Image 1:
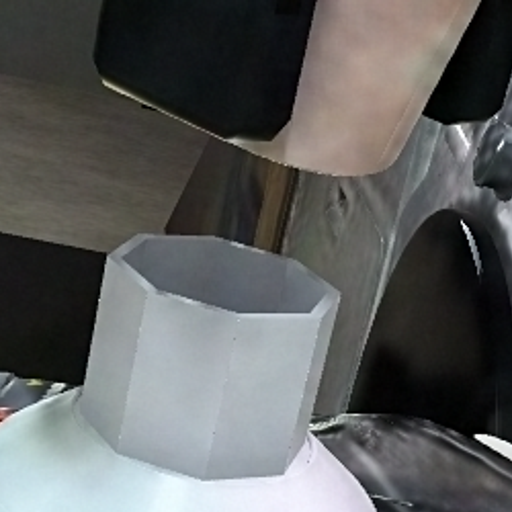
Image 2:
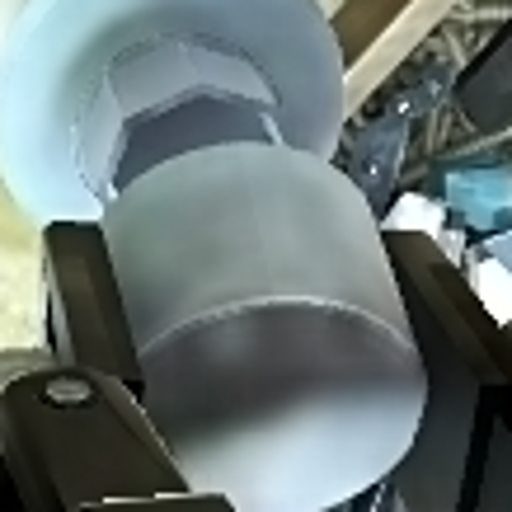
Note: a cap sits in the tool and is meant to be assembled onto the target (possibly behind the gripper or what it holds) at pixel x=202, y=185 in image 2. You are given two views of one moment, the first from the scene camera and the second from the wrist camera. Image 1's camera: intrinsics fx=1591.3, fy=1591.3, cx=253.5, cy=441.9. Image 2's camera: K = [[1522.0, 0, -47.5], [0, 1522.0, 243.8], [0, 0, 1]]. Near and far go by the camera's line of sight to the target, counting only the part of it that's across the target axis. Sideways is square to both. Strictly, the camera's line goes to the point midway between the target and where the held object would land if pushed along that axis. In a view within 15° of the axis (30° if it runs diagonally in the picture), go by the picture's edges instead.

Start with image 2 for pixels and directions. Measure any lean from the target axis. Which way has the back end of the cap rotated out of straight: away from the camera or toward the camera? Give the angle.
Away from the camera, 15°
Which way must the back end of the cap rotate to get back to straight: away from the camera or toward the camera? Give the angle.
Toward the camera, 15°
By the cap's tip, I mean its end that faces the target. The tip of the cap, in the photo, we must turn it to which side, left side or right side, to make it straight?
left
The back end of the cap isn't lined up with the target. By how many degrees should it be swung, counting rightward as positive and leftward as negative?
+8°
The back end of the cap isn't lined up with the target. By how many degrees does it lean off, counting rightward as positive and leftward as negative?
-8°
